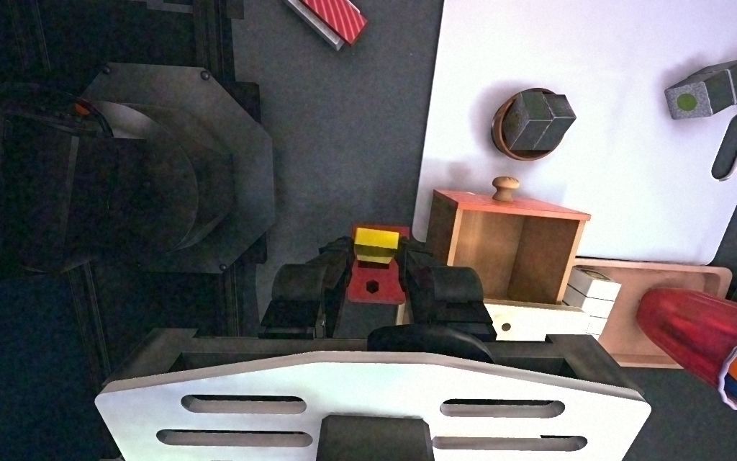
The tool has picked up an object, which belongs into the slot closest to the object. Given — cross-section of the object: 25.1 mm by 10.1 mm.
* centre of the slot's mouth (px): (373, 261)
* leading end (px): (373, 255)
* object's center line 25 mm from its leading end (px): (374, 251)
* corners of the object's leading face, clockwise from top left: (359, 248), (389, 251), (388, 263), (357, 259)
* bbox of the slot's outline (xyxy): [357, 253, 389, 269]
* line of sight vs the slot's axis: 11°
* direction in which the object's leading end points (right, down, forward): [0.00, 0.22, 0.98]
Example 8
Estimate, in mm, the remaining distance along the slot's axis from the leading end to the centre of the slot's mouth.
Unclear from nearly end-on: roughly 13 to 40 mm. A look from the side would help.
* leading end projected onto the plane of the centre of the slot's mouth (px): (373, 261)
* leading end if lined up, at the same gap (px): (374, 255)
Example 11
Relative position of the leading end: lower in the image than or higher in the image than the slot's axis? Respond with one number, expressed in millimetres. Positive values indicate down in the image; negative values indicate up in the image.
0.3
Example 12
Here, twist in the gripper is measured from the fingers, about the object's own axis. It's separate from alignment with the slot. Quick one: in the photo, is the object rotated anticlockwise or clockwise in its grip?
It's rotated clockwise in its grip.
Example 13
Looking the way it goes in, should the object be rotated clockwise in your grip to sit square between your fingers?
No
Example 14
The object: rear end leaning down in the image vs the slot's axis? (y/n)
yes
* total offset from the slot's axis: 0.3 mm
